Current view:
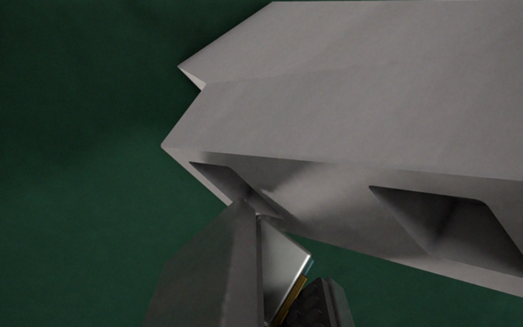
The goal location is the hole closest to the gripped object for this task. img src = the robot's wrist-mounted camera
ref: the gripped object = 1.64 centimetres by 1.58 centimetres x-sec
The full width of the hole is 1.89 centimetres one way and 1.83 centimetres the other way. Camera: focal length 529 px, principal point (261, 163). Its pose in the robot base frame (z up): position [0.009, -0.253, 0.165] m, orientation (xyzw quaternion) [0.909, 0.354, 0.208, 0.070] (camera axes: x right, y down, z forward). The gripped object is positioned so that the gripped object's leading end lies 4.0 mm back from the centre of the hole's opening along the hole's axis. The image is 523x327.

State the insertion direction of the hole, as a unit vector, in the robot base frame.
[0.00, 0.95, -0.33]

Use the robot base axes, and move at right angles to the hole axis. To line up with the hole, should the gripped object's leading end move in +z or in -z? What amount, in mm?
-z, 6.4 mm

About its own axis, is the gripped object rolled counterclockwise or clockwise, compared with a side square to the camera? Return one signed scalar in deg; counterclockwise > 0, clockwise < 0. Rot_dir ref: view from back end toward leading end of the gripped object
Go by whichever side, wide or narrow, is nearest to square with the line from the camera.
-17

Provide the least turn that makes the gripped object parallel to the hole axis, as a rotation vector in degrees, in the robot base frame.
[1, 0, 1]

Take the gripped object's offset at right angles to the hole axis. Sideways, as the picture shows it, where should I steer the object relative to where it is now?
Further left

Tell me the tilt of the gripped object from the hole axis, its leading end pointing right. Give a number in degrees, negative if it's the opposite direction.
0

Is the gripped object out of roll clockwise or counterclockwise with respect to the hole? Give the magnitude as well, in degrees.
Counterclockwise, 20°

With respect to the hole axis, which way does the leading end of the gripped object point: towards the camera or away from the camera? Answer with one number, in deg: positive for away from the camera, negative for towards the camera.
1

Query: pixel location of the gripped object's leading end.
(276, 237)

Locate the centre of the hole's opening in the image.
(235, 189)

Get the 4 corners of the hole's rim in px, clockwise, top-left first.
(186, 161), (229, 166), (286, 220), (240, 208)

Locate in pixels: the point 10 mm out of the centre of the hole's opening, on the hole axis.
(210, 227)

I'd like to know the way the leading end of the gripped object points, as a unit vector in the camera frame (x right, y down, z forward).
[0.53, -0.78, 0.33]

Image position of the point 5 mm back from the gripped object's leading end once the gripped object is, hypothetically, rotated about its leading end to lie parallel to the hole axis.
(264, 256)

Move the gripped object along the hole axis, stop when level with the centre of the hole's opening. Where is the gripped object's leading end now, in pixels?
(285, 222)
